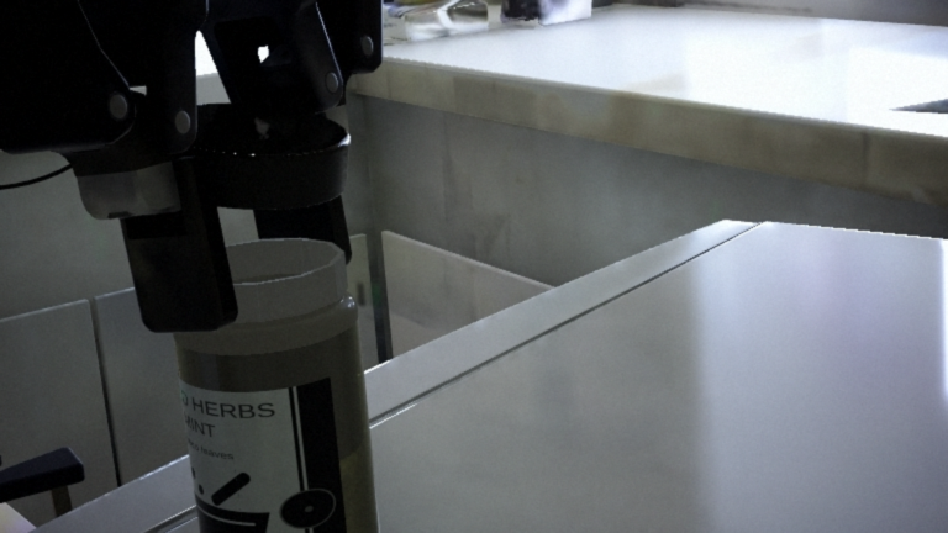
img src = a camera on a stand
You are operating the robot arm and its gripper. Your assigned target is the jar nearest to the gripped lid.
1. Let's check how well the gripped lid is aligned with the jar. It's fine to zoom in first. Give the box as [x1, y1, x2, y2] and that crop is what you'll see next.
[130, 80, 430, 380]
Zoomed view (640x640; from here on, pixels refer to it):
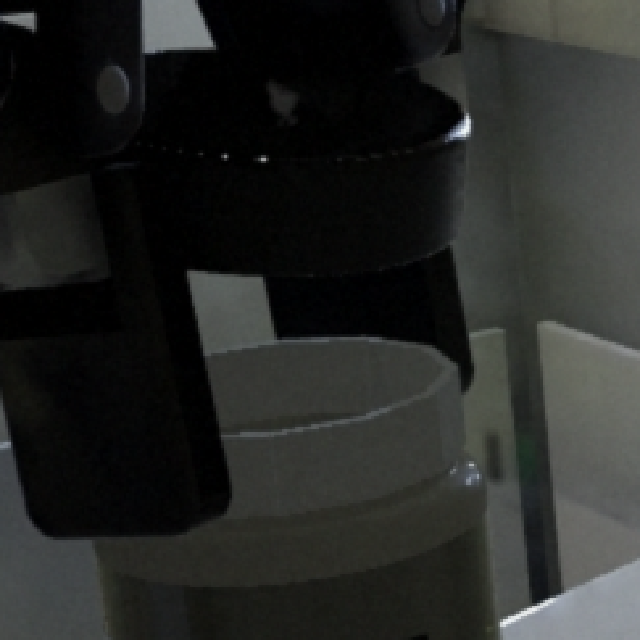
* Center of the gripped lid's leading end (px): (250, 210)
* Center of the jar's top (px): (275, 385)
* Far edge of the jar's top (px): (270, 341)
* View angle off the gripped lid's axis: 72.9°
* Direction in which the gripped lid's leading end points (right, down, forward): [-0.10, 0.94, 0.34]
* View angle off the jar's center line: 75.0°
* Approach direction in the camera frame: [0.07, 0.96, 0.28]
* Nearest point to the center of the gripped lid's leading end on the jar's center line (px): (254, 209)
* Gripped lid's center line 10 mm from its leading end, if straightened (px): (239, 116)
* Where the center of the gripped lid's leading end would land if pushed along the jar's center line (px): (271, 385)
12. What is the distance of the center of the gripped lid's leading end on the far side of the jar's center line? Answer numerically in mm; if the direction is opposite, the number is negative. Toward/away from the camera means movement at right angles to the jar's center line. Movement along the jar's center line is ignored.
0
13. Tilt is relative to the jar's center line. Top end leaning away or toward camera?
toward
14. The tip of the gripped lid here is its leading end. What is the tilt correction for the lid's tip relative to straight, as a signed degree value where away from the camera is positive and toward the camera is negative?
-5.6°
